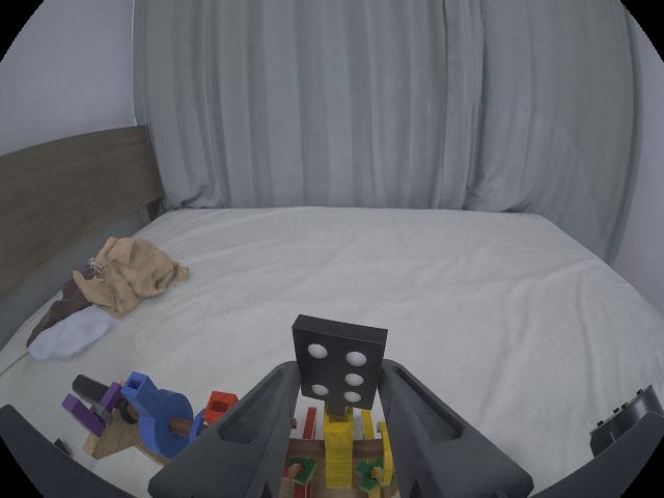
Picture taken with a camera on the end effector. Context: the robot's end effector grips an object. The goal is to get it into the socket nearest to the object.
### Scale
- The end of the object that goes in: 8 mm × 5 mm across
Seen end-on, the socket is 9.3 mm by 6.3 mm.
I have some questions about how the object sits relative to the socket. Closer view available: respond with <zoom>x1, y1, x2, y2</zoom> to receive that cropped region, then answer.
<zoom>290, 360, 400, 470</zoom>
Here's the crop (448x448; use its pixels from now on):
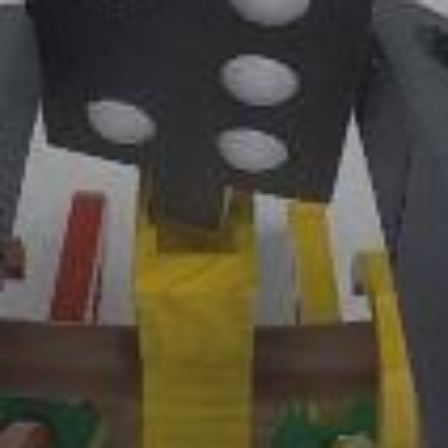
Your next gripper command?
Roll the object 13.7 deg counterclockwise, as seen from its back end. Then slide it straight in.
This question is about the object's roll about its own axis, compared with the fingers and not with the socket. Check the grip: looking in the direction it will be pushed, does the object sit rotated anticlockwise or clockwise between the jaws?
It sits rotated clockwise between the jaws.
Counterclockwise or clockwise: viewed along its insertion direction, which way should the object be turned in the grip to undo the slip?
It should be turned counterclockwise in the grip.
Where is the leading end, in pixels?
(191, 216)
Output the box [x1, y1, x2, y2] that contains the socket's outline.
[150, 201, 239, 251]
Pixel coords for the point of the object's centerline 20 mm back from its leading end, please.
(194, 128)
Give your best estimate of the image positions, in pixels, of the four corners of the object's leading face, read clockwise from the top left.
(166, 195), (225, 208), (217, 237), (157, 223)
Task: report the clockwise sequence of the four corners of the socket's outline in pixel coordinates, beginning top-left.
(153, 201), (238, 201), (239, 251), (150, 251)
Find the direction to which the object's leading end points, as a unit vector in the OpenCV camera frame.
[0.00, 0.89, 0.45]
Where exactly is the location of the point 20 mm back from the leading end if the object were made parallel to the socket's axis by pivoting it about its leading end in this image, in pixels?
(188, 126)
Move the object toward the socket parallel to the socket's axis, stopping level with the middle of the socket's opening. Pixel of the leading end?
(192, 228)
